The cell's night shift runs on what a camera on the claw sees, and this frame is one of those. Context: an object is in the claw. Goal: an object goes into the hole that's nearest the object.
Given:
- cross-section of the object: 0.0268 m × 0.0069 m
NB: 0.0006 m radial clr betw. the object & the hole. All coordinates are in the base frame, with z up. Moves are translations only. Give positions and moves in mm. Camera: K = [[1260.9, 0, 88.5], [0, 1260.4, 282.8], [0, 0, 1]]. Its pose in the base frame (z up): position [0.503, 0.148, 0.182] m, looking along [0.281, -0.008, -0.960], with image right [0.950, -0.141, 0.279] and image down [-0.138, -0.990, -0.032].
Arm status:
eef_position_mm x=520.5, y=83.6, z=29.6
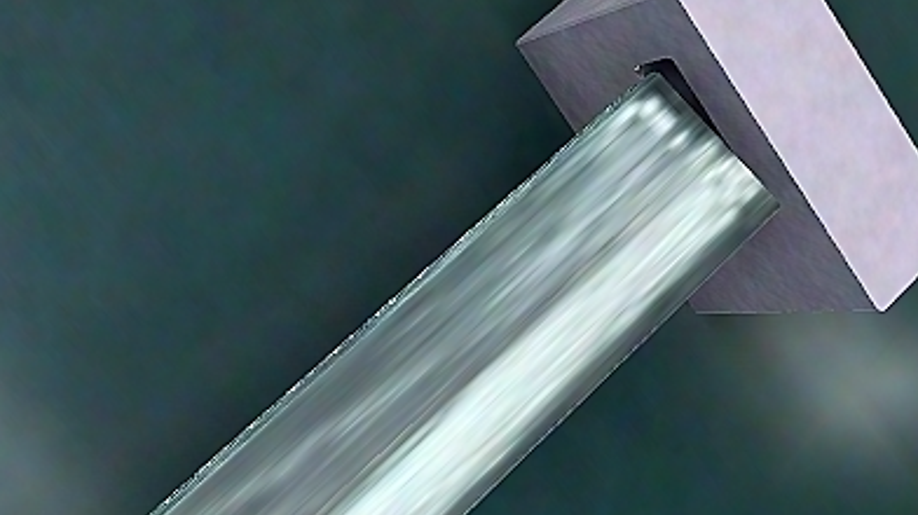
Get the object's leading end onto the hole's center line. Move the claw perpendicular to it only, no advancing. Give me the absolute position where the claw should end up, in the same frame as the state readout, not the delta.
x=520.5, y=83.6, z=26.0
